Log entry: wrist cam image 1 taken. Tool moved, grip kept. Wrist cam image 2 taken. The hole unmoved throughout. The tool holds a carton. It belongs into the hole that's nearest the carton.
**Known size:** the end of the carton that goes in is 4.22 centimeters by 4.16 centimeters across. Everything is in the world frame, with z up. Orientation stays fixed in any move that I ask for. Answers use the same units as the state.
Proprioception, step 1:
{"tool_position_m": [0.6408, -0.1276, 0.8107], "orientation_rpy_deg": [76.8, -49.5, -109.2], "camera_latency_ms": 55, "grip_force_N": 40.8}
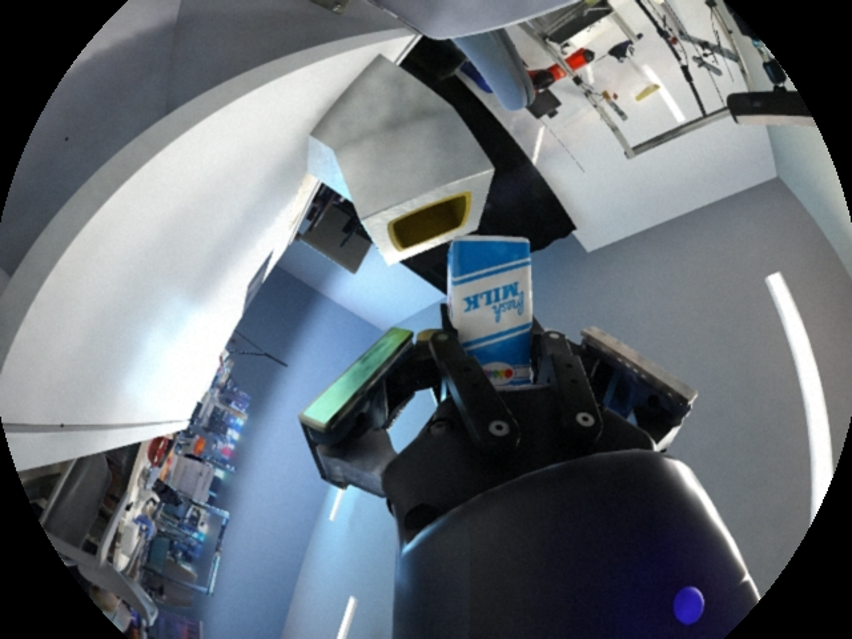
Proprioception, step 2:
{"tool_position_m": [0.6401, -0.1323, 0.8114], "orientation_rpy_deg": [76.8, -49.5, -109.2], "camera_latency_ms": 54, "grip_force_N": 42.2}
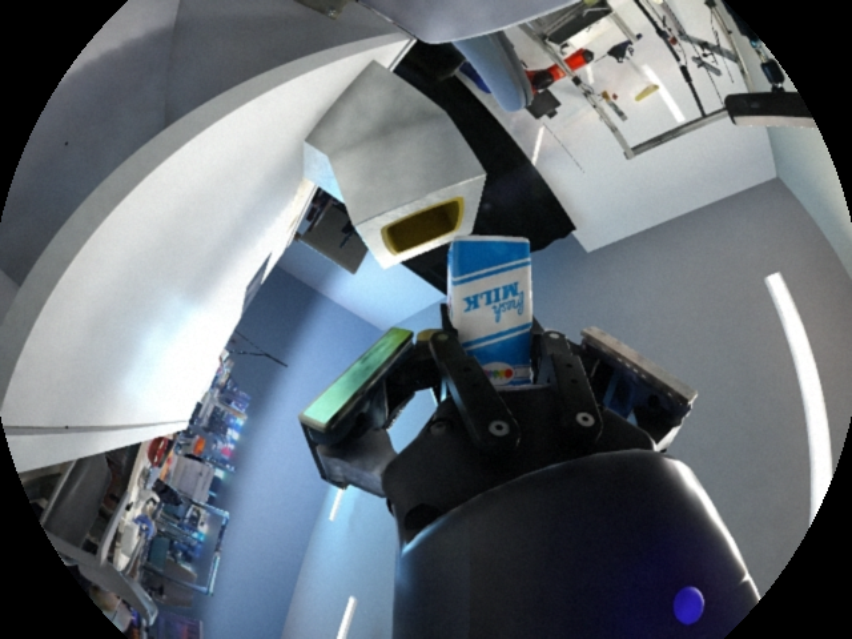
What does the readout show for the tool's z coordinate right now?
0.8114
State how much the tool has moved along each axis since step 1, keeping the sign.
[-0.0007, -0.0047, 0.0007]
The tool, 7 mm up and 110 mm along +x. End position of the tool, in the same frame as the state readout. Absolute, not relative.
[0.7501, -0.1323, 0.8184]
